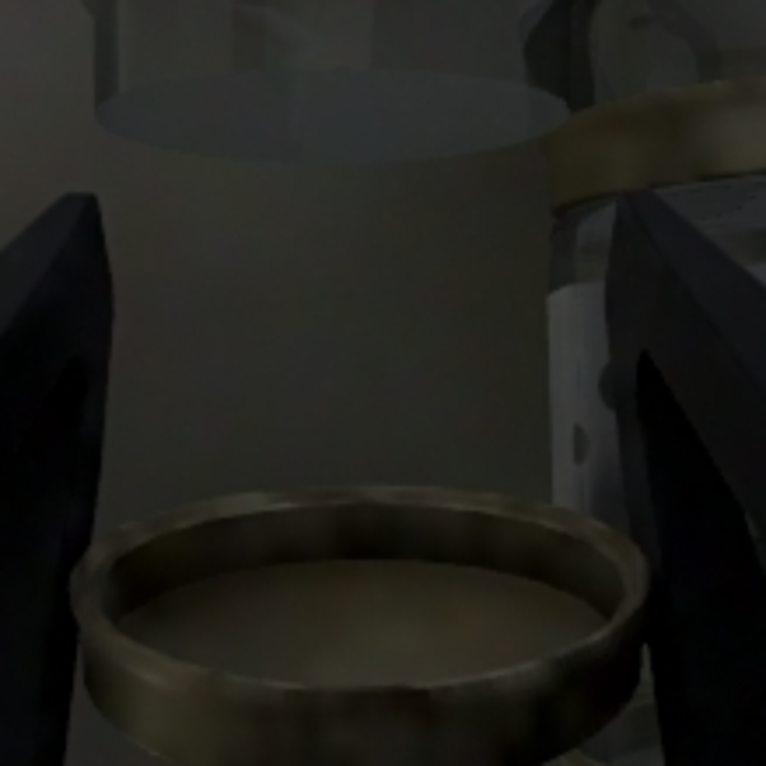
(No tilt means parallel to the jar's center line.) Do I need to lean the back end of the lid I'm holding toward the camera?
Yes.
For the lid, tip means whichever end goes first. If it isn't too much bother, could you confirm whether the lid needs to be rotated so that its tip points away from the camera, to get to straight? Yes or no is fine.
Yes
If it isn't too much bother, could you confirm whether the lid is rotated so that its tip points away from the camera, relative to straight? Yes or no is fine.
No
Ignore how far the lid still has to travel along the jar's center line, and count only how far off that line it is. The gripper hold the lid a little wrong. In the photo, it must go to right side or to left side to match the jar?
Left side
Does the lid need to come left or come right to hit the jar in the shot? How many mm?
Left, 2.2 mm
